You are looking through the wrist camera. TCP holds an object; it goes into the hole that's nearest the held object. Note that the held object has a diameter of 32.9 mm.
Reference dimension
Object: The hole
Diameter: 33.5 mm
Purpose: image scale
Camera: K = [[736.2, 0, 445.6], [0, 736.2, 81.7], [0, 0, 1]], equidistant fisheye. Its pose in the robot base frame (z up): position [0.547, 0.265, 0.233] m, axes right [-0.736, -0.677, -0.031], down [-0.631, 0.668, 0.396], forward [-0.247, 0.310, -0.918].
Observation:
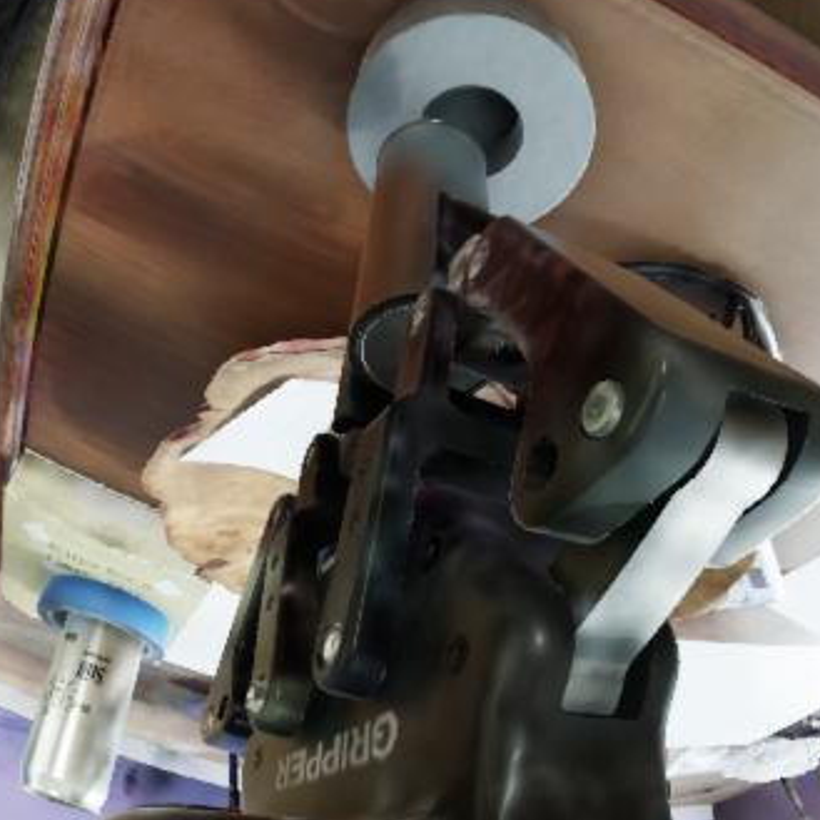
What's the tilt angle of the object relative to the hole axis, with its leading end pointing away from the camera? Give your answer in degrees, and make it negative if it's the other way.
1
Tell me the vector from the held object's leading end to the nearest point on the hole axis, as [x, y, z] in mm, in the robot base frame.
[-6.5, -9.8, 0.0]
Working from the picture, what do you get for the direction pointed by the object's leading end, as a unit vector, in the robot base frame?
[0.01, 0.04, -1.00]
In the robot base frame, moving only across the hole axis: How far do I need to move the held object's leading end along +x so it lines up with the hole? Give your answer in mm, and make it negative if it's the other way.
-6.5
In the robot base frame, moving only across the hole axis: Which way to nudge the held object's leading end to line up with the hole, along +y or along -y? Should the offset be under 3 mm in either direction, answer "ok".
-y
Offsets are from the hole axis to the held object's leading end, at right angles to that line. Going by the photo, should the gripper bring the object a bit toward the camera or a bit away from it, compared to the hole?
A bit toward the camera, 3.3 mm.
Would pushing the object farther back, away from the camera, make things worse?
Yes
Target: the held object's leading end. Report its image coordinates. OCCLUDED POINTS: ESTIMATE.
(431, 167)
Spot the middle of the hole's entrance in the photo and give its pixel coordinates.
(470, 134)
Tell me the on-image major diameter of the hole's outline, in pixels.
106 px
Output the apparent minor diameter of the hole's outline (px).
94 px
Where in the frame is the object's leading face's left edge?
(376, 165)
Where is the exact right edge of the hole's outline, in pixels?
(523, 136)
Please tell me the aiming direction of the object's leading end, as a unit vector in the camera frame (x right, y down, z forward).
[0.00, -0.38, 0.93]
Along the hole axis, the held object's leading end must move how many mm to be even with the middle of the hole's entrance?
16.6 mm
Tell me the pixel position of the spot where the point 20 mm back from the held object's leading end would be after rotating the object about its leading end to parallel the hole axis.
(428, 204)
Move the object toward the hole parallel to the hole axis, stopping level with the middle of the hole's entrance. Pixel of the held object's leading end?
(434, 141)
